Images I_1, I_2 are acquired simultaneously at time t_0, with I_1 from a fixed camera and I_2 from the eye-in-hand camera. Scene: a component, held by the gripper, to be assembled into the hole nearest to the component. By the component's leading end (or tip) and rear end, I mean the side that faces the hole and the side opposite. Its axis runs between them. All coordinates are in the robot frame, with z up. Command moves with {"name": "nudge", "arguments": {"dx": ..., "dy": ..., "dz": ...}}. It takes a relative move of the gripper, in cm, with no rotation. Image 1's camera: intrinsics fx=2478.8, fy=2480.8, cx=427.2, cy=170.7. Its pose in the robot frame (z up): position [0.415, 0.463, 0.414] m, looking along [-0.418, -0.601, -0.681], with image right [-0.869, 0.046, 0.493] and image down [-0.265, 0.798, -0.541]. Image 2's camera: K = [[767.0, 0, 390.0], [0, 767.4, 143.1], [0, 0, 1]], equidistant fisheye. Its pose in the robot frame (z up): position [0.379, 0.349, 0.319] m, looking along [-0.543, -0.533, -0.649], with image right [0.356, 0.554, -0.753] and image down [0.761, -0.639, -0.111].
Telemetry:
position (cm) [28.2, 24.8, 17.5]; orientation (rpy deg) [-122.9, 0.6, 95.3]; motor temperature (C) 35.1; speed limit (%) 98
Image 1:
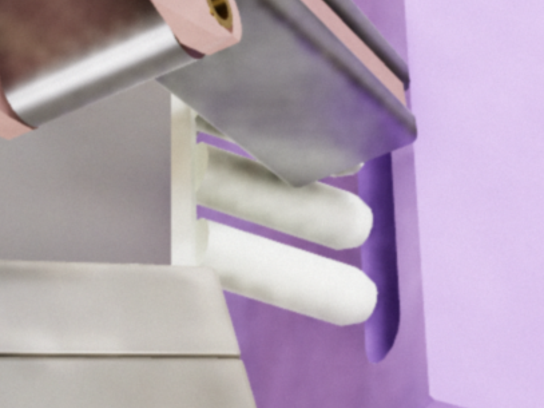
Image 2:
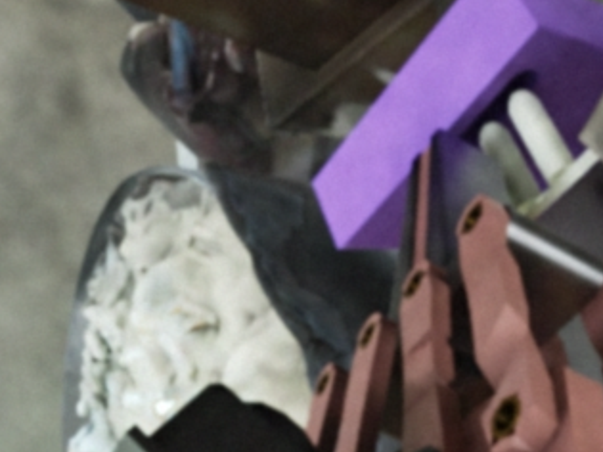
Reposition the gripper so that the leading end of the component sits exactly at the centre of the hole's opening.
{"name": "nudge", "arguments": {"dx": -0.4, "dy": 0.3, "dz": -0.1}}
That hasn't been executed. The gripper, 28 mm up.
{"name": "nudge", "arguments": {"dx": 0.0, "dy": 0.0, "dz": 2.8}}
